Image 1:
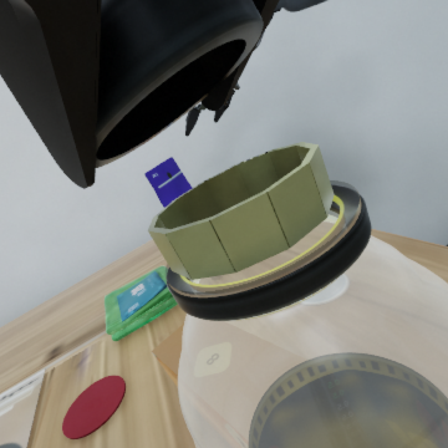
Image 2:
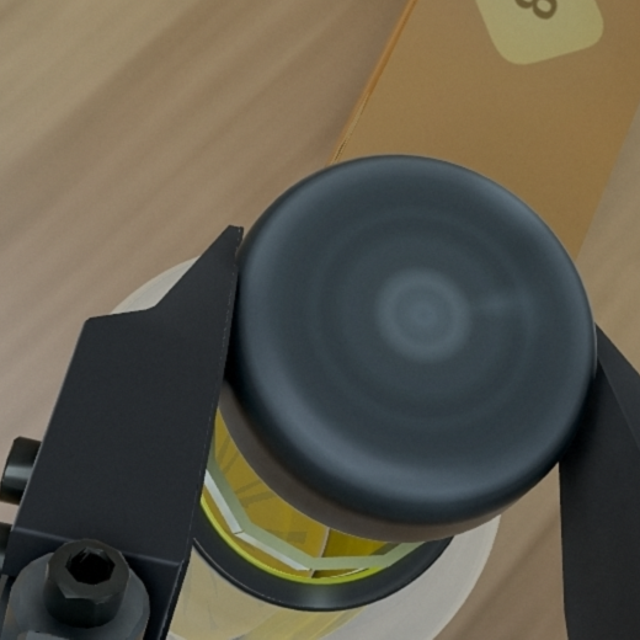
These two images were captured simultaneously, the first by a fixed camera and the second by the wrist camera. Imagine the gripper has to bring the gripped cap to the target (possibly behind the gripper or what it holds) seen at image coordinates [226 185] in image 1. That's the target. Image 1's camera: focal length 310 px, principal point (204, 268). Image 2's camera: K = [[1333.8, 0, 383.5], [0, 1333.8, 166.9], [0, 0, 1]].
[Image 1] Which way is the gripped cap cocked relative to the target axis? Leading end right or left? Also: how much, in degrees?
right, 8°
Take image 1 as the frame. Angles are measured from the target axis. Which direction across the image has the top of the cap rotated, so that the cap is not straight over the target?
Left
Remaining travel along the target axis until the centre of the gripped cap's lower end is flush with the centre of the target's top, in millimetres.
17.2 mm
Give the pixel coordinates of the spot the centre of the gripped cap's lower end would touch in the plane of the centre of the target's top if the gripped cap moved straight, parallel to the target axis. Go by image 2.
(361, 377)
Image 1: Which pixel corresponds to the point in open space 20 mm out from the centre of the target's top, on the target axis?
(178, 78)
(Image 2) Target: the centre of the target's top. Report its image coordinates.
(345, 421)
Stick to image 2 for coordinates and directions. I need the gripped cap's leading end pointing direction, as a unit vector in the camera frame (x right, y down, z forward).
[-0.23, 0.44, 0.87]
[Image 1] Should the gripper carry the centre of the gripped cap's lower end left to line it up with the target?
no
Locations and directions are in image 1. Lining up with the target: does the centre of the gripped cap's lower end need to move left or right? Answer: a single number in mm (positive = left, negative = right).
-3.5
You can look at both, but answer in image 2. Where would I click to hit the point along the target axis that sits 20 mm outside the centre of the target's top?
(381, 402)
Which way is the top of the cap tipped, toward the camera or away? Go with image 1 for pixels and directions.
away
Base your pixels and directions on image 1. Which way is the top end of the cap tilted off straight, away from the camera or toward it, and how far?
Away from the camera, 6 degrees
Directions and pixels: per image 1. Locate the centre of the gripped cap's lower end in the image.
(169, 107)
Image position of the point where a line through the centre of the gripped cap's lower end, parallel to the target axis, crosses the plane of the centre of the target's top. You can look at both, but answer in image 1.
(209, 189)
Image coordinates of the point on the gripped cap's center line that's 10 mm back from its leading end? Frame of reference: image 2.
(415, 325)
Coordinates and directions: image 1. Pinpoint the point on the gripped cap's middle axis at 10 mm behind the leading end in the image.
(136, 55)
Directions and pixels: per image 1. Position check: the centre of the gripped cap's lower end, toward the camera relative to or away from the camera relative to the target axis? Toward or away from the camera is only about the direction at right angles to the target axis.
away
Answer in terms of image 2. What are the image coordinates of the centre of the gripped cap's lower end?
(392, 356)
